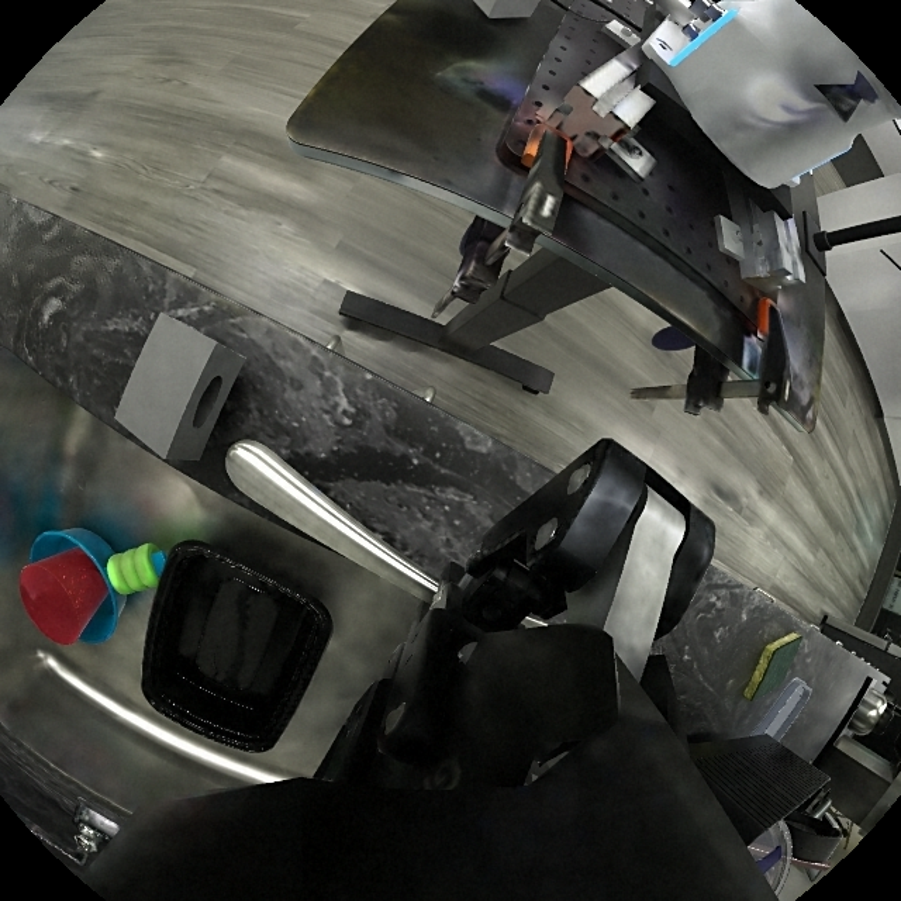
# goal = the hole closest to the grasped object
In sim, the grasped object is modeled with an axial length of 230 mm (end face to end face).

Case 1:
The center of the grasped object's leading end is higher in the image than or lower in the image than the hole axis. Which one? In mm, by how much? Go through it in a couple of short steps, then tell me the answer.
Leading end at [228, 449], hole at [207, 402]
Gap along the axis ≈ 13.0 mm
Pushed straight in, it lands at [206, 435]
Its miss has a component of 27.7 px down in the image
Scale that way ≈ 2.53 px/mm
Offset = 27.7 / 2.53 = 10.9 mm
So: lower, 10.9 mm
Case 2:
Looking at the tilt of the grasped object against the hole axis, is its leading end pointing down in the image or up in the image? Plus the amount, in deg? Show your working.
Leading end at [228, 449]
50 mm back along its center line: [329, 523]
If it were straight, that would be at [332, 512]
The difference has a component of 12.1 px down in the image
At about 2.69 px/mm, that's 12.1 / 2.69 = 4.5 mm
Its tail end leans asin(4.5 / 50) = 5° that way, so its leading end points up in the image
So: up, 5°
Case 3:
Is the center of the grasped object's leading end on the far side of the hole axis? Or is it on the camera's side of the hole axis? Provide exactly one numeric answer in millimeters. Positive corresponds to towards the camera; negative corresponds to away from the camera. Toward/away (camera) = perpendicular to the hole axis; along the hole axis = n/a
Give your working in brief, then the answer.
Leading end at [228, 449], hole at [207, 402]
Gap along the axis ≈ 13.0 mm
Pushed straight in, it lands at [206, 435]
Its miss has a component of 16.1 px away from the camera
Scale that way ≈ 1.4 px/mm
Offset = 16.1 / 1.4 = 11.5 mm
So: -11.5
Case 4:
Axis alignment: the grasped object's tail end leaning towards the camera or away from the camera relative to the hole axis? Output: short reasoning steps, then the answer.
If it were straight, the grasped object would be seen about 60° from end-on
It's seen about 67° from end-on
Its tail end leans 67 - 60 = 7° away from the camera, so its leading end points towards the camera
So: away
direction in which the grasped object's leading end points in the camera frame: [-0.83, -0.55, -0.06]
